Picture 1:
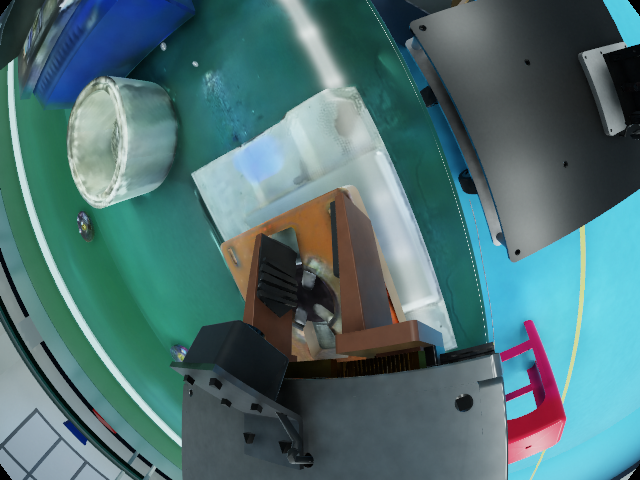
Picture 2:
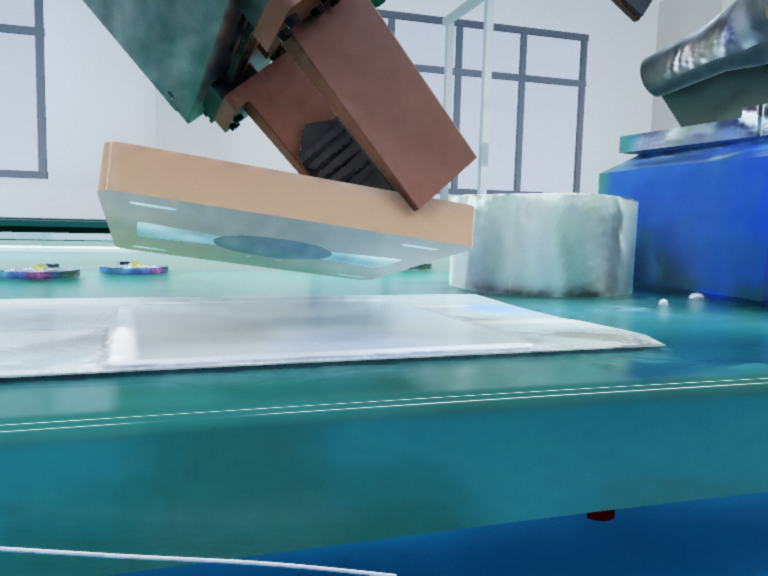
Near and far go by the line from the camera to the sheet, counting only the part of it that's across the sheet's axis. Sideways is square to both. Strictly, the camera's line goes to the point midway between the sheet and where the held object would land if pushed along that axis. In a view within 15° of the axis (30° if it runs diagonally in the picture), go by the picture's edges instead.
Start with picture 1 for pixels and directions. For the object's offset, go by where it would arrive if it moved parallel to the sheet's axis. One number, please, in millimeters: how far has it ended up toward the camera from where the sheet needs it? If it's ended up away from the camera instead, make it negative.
-6 mm
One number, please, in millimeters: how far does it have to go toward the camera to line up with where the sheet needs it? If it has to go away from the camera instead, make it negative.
+6 mm
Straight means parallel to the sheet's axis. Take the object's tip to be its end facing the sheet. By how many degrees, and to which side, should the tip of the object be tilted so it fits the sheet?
13° to the left
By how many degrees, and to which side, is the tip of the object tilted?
13° to the right
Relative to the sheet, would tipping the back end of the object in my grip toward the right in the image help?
Yes
